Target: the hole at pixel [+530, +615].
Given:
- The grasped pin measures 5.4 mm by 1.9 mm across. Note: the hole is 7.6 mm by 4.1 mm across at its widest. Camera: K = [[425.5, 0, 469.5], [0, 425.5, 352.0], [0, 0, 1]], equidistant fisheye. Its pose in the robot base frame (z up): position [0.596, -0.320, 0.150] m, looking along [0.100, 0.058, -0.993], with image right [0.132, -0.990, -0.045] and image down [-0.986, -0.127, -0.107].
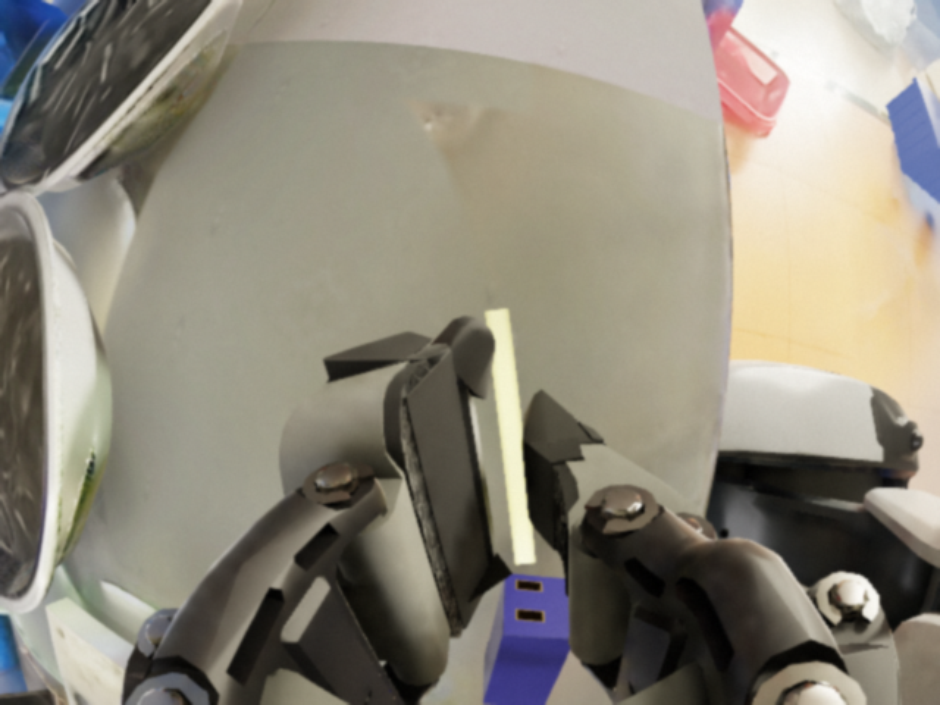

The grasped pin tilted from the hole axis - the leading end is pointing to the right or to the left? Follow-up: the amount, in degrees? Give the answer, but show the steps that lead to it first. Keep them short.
Leading end at (525, 561)
50 mm back along its center line: (505, 379)
If it were straight, that would be at (562, 385)
The difference has a component of 58.8 px to the left
At about 4.34 px/mm, that's 58.8 / 4.34 = 13.5 mm
Its rear end leans asin(13.5 / 50) = 16° that way, so its leading end points to the right
=> 16° right
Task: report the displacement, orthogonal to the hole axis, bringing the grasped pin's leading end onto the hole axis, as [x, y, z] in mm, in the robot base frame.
[0.0, -5.6, -0.3]
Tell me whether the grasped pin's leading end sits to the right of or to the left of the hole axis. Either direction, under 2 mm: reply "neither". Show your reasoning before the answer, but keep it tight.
Leading end at (525, 561), hole at (530, 615)
Gap along the axis ≈ 21.5 mm
Pushed straight in, it lands at (511, 614)
Its miss has a component of 18.1 px to the left
Scale that way ≈ 3.37 px/mm
Offset = 18.1 / 3.37 = 5.4 mm
=> Left
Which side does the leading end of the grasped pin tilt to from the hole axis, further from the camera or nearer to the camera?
Nearer
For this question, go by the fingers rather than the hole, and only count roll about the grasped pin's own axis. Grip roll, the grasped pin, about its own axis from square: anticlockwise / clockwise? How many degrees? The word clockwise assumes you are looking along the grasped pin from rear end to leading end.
Hard to tell from this view: somewhere between 22° clockwise and 6° anticlockwise. A closer look or another angle would help.
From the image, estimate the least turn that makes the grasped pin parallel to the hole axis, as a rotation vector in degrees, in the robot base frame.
[4, -6, -14]
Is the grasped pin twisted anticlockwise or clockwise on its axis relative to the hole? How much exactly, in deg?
Hard to tell from this view: somewhere between 12° clockwise and 17° anticlockwise. A closer look or another angle would help.
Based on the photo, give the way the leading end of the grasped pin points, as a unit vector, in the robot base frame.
[-0.95, -0.25, -0.19]
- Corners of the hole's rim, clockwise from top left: (517, 609), (542, 611), (542, 621), (517, 619)
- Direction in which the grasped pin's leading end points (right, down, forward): [0.13, 0.99, 0.08]
